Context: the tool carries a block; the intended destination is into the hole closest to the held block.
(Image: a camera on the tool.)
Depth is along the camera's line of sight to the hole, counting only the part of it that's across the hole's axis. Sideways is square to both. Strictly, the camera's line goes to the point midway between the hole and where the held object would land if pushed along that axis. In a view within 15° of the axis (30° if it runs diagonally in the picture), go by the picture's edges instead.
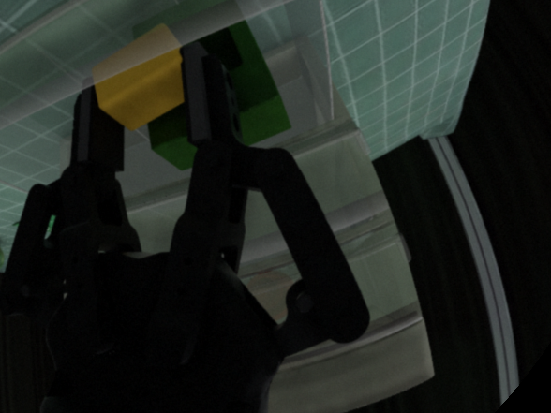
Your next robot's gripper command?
Twist the block 8 degrees clockwise, as seen from its rear end. Move the block 20.8 mm right and 4.0 mm away from the camera. Then slide it straight in.
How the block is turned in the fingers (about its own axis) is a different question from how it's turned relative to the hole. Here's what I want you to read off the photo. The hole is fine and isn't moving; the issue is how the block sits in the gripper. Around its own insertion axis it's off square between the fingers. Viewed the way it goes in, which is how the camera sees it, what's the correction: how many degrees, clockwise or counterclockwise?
19 degrees clockwise
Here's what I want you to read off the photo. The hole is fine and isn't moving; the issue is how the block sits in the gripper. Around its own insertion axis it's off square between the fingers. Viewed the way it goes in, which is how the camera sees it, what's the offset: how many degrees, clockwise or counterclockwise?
19 degrees counterclockwise
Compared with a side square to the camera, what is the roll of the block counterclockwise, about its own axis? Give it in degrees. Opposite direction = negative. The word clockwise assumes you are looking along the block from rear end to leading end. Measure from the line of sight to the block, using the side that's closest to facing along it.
-19
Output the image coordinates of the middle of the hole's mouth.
[197, 61]
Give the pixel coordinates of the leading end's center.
[160, 92]
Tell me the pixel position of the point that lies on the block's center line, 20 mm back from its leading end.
[136, 68]
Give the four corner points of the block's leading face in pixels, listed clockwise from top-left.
[121, 94], [188, 53], [206, 90], [131, 133]
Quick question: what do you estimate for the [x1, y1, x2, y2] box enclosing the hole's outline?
[156, 25, 243, 99]
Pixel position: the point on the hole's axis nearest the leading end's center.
[193, 56]
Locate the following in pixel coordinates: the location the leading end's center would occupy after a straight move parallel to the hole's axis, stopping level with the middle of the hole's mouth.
[165, 97]
